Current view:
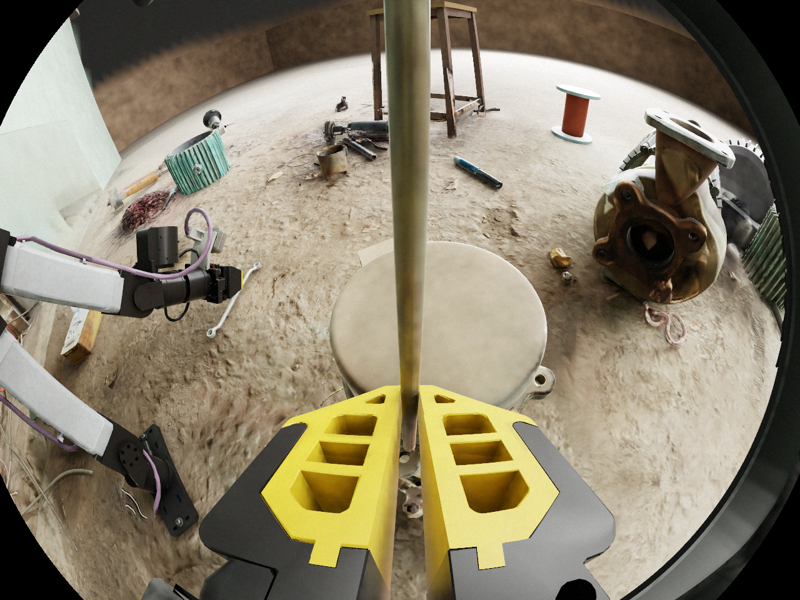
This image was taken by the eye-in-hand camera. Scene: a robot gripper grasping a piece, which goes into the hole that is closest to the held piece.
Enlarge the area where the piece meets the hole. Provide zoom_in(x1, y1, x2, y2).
zoom_in(340, 400, 440, 500)
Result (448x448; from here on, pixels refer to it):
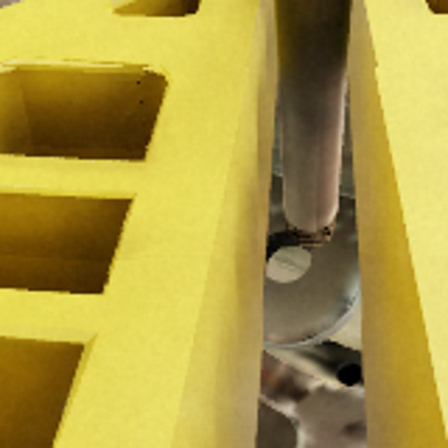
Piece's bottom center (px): [310, 226]
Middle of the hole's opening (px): [284, 256]
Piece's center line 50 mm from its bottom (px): [312, 47]
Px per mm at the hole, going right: 9.1
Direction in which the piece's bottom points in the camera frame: [0.02, 0.70, 0.72]
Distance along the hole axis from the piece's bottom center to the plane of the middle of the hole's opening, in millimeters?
Hard to tell from nearly end-on: probably 0 to 10 mm. A look from the side would settle it.
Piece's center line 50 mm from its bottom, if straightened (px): [260, 100]
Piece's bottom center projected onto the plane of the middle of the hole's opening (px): [314, 237]
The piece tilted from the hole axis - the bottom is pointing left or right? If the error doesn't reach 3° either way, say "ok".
Left
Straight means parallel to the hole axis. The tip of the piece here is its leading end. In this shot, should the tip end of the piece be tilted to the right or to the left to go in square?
It should be tilted to the right.
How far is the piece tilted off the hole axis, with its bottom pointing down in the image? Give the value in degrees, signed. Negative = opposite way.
4.7
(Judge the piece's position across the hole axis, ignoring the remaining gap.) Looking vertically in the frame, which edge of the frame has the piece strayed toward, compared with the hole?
The top edge
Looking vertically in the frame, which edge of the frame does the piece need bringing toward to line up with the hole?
The bottom edge
